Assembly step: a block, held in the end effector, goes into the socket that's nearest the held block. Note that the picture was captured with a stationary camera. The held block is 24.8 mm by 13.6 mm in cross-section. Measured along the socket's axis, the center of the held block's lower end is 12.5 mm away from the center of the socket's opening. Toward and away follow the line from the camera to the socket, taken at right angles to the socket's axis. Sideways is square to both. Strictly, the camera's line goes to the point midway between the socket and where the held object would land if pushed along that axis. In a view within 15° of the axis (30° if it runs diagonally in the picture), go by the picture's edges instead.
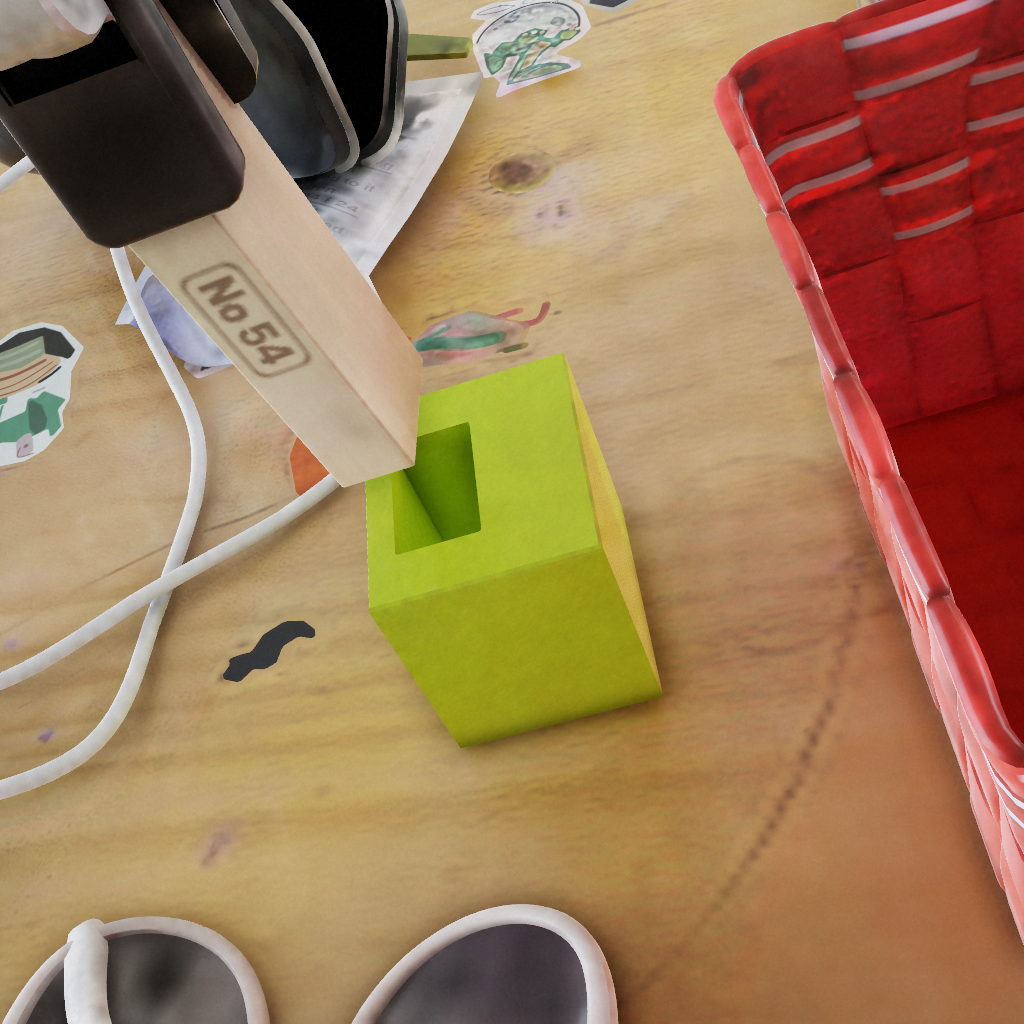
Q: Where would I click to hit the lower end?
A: (384, 422)

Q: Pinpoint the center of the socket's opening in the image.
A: (433, 485)

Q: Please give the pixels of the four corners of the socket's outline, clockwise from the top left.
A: (389, 445), (469, 421), (481, 530), (395, 555)

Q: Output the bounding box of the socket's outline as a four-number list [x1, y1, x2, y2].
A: [389, 421, 481, 555]

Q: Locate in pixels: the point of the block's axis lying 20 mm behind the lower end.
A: (321, 343)

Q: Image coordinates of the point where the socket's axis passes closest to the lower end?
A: (407, 437)

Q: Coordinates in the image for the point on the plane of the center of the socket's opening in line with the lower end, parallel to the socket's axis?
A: (410, 470)

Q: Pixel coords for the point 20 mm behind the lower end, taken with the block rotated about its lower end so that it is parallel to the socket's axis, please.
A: (337, 336)

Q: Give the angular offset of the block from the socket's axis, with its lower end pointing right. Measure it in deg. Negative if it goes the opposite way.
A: +7.8

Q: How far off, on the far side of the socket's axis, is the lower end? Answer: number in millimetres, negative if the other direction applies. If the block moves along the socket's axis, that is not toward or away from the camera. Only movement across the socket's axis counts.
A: +6.3

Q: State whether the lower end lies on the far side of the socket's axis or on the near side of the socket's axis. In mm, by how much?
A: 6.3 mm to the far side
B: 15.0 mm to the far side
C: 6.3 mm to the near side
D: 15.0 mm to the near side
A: A

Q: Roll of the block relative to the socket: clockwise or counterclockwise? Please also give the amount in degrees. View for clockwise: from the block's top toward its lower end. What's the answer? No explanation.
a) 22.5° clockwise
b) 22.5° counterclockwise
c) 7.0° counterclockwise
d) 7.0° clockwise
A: d

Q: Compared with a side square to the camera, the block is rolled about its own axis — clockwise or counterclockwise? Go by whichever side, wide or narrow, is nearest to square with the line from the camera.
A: Clockwise

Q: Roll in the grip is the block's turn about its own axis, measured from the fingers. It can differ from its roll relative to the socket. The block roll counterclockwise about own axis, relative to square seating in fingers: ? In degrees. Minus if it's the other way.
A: -7.1
